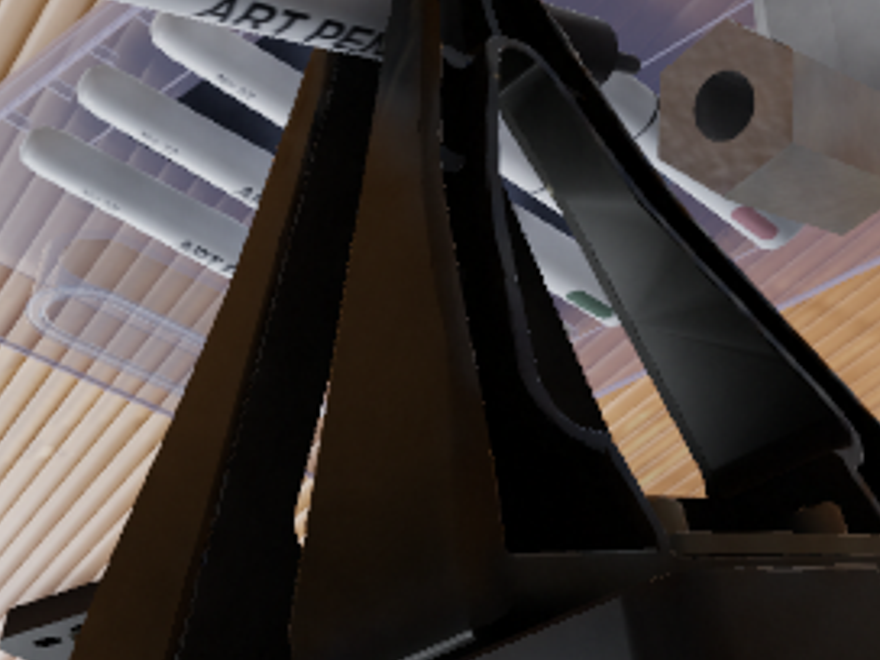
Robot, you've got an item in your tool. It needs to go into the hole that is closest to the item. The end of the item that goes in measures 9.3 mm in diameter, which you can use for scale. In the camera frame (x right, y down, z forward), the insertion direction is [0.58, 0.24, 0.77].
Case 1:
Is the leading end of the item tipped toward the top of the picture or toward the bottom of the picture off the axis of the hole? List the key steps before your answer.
Leading end at [637, 66]
30 mm back along its center line: [468, 26]
If it were straight, that would be at [476, 1]
The difference has a component of 26.5 px toward the bottom of the picture
At about 9.06 px/mm, that's 26.5 / 9.06 = 2.9 mm
Its rear end leans asin(2.9 / 30) = 6° that way, so its leading end points toward the top of the picture
Answer: up
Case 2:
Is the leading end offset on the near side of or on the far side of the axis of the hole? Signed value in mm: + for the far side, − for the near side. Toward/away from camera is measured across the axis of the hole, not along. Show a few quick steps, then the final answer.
Leading end at [637, 66], hole at [723, 105]
Gap along the axis ≈ 26.2 mm
Pushed straight in, it lands at [747, 111]
Its miss has a component of 24.0 px to the near side
Scale that way ≈ 5.74 px/mm
Offset = 24.0 / 5.74 = 4.2 mm
Answer: -4.2
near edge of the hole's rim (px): [752, 117]
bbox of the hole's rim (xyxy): [693, 70, 754, 141]
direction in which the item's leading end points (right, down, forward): [0.61, 0.15, 0.78]
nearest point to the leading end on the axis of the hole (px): [612, 61]
